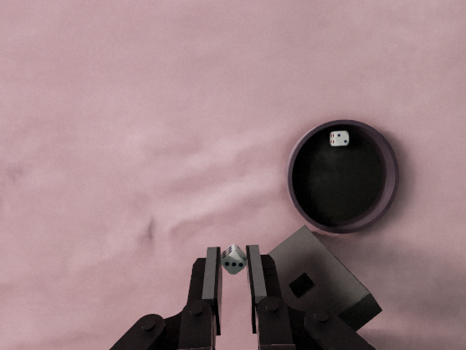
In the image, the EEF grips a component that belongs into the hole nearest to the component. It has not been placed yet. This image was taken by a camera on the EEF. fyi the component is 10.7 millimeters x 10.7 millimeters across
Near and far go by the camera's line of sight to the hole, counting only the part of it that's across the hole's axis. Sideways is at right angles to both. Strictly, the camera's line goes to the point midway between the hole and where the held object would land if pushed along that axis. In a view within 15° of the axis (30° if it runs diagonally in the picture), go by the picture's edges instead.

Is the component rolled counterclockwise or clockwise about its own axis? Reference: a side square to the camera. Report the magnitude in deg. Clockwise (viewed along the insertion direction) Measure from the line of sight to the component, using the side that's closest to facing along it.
18 degrees clockwise

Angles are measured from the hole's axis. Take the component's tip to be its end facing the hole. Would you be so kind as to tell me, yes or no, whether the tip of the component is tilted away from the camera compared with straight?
No

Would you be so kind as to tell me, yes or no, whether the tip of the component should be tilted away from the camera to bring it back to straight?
Yes

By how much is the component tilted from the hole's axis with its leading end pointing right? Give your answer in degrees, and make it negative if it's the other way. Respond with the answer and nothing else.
2
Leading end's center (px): (240,266)
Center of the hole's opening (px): (301,285)
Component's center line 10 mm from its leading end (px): (228,252)
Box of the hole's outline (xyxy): [288, 271, 315, 299]
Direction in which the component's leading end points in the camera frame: [0.63, 0.76, 0.15]
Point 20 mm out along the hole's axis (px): (282,261)
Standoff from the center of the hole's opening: 32 mm
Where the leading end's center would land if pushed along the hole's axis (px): (271,303)
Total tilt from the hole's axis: 11 degrees
